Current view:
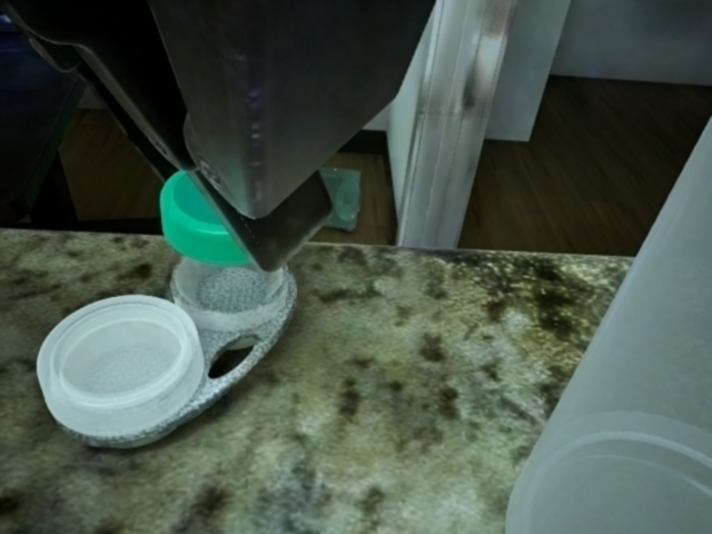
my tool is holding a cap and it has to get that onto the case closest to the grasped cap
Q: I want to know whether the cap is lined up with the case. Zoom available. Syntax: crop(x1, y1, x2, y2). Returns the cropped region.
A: crop(150, 150, 350, 350)
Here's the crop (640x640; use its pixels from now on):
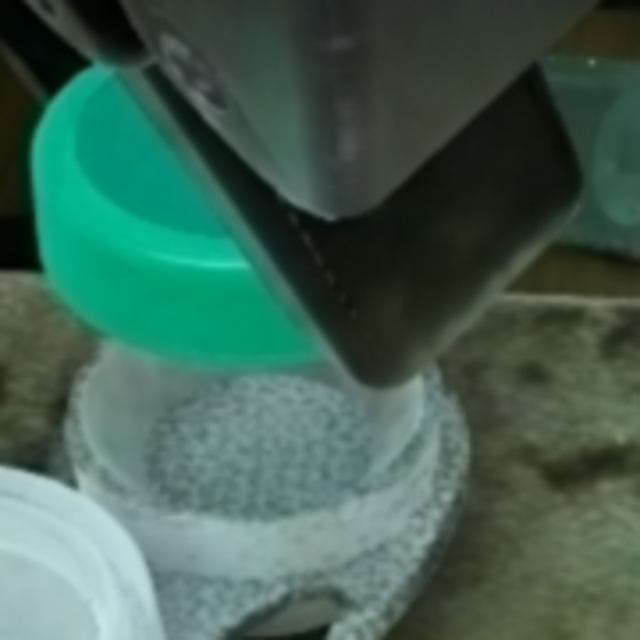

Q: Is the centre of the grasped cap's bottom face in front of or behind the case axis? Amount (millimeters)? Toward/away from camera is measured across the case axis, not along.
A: behind, 5.1 mm

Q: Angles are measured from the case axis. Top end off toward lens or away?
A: toward

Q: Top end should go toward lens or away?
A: away

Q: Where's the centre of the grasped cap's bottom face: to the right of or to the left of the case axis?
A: right

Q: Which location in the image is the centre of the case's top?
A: [255, 394]

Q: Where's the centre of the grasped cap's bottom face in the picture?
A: [260, 225]

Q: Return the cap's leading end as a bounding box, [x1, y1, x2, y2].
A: [39, 103, 473, 370]

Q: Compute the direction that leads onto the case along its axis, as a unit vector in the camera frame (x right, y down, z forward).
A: [-0.08, 0.76, 0.64]

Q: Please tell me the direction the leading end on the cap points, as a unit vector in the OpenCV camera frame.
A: [-0.09, 0.73, 0.68]

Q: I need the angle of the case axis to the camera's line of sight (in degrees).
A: 49°

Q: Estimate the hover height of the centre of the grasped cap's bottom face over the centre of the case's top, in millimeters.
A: 11.8 mm

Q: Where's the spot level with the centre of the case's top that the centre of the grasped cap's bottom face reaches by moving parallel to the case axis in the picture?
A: [270, 349]
